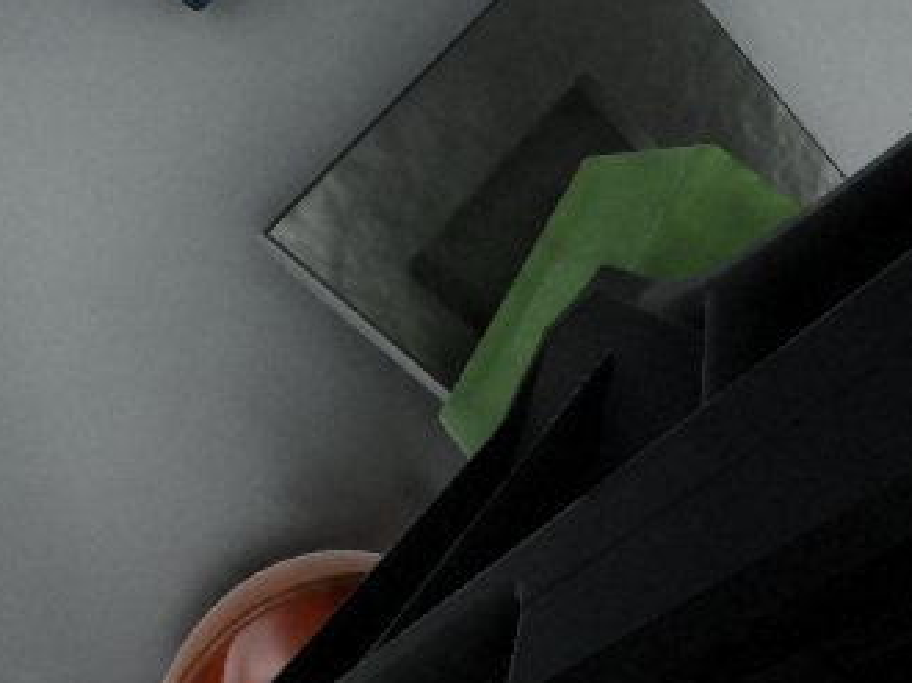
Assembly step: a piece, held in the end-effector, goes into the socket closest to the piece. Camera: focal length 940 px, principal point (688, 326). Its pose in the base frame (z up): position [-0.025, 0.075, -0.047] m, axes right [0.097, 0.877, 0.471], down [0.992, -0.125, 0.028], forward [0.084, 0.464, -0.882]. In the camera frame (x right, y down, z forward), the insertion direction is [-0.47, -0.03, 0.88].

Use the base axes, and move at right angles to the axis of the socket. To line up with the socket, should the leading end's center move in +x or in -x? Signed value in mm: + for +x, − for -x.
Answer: -17.9
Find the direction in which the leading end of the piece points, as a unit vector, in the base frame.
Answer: [-0.10, 0.08, -0.99]
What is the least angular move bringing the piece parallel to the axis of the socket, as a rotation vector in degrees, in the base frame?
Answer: [-5, -6, 0]
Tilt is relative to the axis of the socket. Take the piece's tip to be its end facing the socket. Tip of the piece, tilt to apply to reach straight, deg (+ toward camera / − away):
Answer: 4°
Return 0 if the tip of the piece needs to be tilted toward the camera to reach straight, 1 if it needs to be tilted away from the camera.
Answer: 0
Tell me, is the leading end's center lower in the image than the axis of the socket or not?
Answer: Yes
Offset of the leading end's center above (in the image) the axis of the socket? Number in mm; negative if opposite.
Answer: -18.1
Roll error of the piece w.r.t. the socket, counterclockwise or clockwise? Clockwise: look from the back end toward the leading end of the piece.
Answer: Counterclockwise
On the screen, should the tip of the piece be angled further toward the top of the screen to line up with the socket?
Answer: No
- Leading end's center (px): (633, 351)
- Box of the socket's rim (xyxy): [401, 66, 757, 448]
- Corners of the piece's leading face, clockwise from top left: (586, 150), (803, 294), (675, 533), (434, 418)
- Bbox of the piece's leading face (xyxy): [434, 150, 803, 533]
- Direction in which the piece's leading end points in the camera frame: [-0.41, -0.13, 0.90]
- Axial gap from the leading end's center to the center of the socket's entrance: 19.1 mm
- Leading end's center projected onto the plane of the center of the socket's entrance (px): (594, 346)
